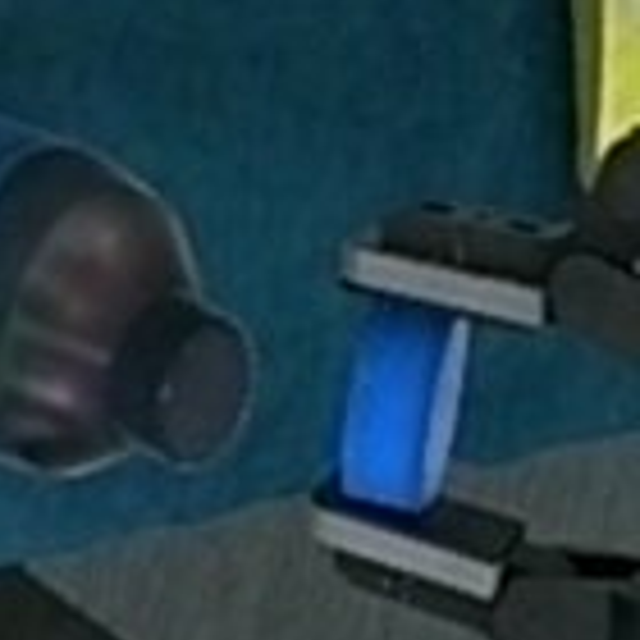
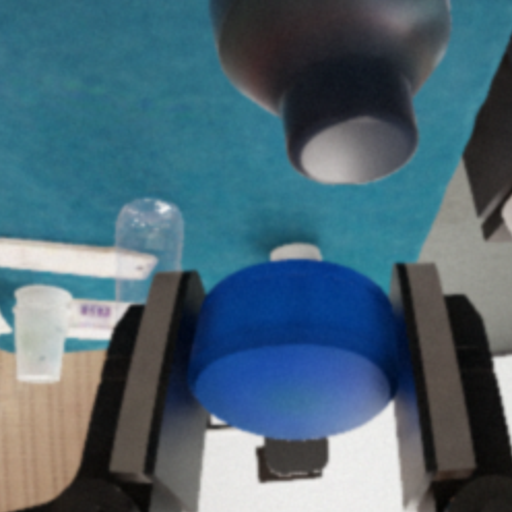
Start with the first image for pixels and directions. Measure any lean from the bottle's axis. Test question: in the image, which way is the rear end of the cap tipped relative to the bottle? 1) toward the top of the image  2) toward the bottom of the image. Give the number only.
1
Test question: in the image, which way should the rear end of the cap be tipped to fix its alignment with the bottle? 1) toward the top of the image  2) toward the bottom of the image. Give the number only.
2
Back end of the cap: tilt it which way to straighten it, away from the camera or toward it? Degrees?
Toward the camera, 22°
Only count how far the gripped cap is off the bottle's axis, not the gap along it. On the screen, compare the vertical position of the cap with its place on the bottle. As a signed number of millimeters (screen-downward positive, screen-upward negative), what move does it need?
+14.3 mm
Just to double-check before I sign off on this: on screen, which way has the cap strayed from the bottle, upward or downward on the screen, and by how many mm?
Upward, 14.3 mm
